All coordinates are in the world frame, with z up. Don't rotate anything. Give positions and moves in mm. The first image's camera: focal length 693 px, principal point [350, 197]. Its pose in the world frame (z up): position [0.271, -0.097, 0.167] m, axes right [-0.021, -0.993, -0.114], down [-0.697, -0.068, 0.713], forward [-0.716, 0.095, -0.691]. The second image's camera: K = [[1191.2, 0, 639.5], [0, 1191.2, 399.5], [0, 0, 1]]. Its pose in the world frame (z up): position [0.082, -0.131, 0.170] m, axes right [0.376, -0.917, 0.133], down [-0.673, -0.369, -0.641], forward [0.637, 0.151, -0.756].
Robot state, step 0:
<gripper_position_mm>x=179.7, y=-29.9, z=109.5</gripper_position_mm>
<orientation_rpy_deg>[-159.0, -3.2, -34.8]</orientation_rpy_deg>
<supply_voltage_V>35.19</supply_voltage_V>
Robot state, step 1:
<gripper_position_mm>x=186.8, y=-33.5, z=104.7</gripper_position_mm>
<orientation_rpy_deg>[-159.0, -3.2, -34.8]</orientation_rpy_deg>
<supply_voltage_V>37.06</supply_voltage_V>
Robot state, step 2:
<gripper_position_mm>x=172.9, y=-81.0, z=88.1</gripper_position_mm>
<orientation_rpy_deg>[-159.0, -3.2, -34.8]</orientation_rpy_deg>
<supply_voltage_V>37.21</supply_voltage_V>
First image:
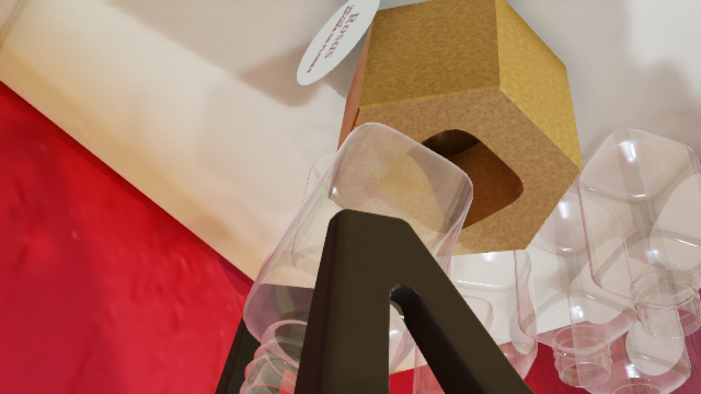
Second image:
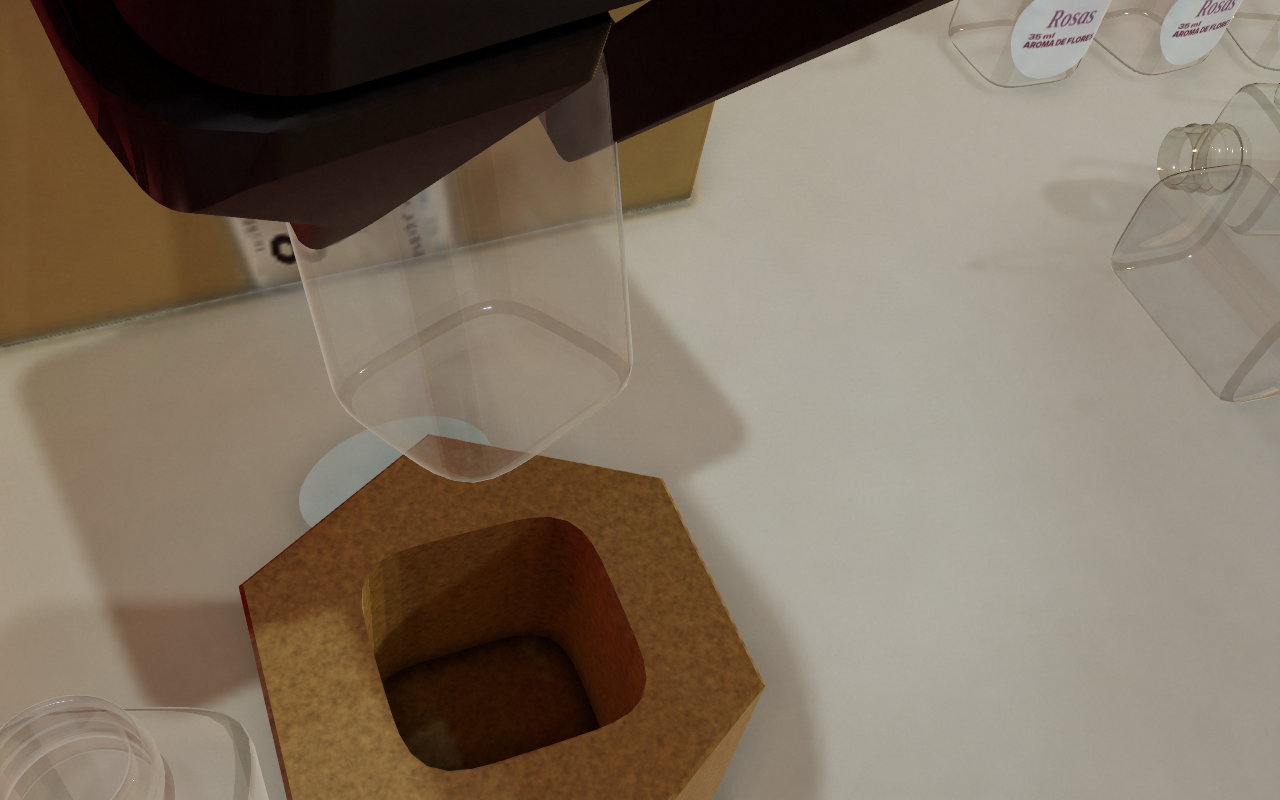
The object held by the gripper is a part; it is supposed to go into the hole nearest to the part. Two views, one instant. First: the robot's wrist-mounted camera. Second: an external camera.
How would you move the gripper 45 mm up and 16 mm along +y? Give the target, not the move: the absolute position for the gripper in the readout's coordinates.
x=172.9, y=-65.0, z=133.1
